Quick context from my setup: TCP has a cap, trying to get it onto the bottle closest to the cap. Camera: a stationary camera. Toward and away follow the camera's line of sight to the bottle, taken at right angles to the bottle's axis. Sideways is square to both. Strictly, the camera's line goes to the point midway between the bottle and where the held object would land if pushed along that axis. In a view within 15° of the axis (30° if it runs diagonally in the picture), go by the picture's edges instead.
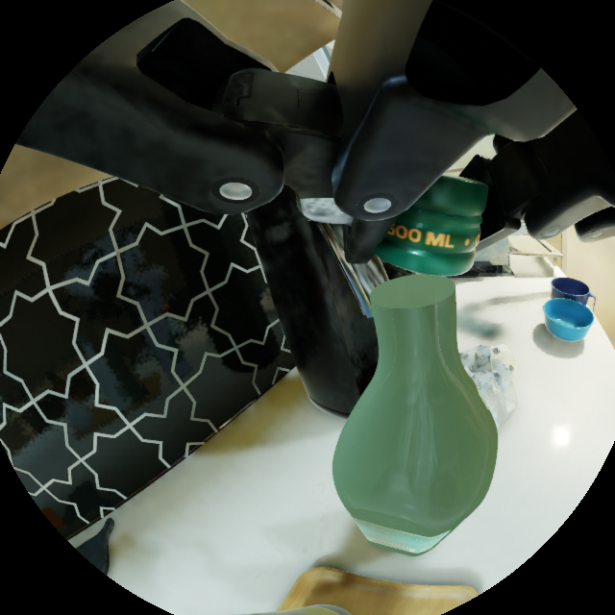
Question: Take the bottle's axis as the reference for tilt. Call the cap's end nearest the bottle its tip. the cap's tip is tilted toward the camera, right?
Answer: no

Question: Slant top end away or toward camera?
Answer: away

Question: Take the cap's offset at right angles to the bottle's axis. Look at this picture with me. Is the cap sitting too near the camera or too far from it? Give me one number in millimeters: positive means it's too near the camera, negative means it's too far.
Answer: -5 mm

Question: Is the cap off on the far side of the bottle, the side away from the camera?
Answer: Yes

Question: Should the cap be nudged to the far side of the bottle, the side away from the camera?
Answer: No

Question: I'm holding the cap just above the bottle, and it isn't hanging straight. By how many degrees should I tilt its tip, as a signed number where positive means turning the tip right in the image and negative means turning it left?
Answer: 18°

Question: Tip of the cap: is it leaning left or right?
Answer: Left.

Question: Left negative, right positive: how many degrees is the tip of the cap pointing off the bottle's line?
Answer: -18°

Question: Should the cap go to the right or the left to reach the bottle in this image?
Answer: The left
